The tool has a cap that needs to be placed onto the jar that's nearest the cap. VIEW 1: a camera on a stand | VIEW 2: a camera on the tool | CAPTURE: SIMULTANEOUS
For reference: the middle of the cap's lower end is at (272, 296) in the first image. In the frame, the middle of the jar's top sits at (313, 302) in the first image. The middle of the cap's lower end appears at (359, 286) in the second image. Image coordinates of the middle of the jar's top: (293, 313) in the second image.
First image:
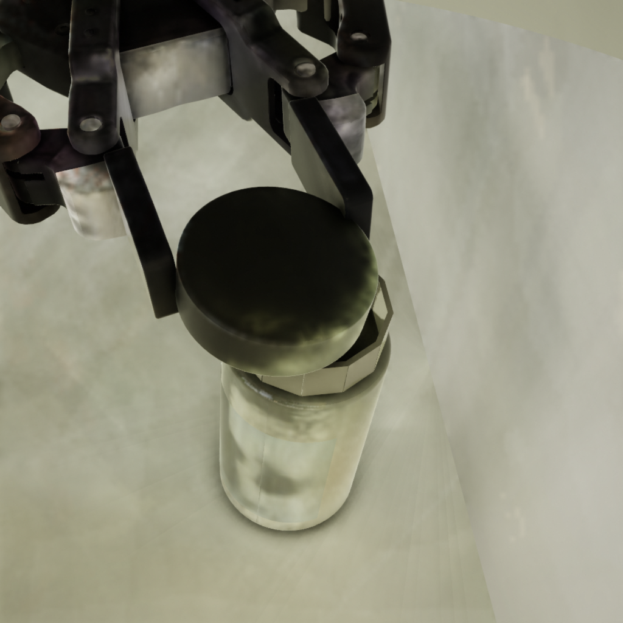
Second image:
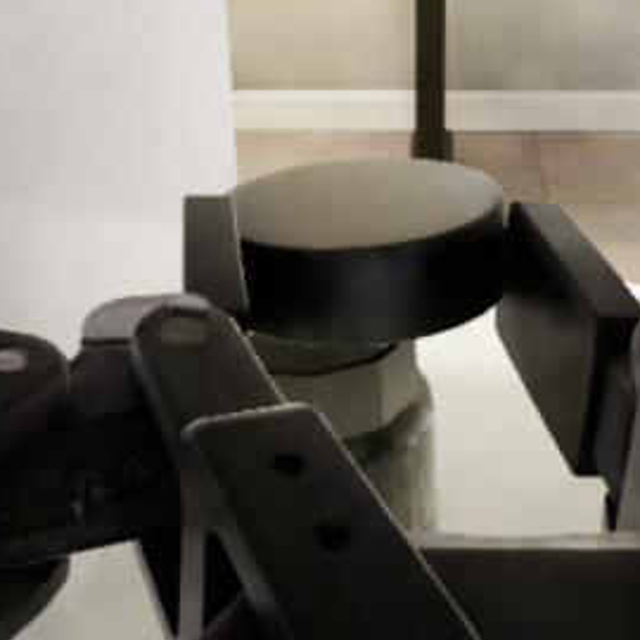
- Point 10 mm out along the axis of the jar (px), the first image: (317, 275)
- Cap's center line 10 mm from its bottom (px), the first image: (277, 270)
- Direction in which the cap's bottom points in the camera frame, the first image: [-0.16, 0.56, 0.82]
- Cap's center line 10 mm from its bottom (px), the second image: (353, 225)
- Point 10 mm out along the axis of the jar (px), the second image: (290, 255)
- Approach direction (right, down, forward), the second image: [0.07, 0.95, 0.31]
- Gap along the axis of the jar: 5 mm
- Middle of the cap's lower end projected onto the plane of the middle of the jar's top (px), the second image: (360, 313)
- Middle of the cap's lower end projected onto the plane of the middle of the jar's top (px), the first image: (271, 308)
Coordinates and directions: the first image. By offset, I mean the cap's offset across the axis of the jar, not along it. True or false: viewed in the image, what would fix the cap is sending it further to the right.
True
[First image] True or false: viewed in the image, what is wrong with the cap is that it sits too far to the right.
False
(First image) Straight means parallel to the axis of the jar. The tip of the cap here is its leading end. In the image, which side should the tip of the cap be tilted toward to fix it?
Right
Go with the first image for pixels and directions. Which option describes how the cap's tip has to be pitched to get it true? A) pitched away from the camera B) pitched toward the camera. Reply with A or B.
B
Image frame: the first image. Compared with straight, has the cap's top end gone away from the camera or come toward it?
Toward
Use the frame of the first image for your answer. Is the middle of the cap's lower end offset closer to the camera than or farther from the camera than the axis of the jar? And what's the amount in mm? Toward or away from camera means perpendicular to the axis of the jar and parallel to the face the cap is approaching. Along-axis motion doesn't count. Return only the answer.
3 mm closer
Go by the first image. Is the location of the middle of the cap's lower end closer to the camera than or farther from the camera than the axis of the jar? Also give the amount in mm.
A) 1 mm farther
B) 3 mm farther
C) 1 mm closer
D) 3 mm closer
D
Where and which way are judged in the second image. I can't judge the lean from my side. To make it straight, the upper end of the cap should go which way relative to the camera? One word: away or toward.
toward
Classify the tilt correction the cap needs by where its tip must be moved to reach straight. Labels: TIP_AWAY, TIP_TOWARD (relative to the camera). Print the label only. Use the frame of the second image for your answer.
TIP_AWAY
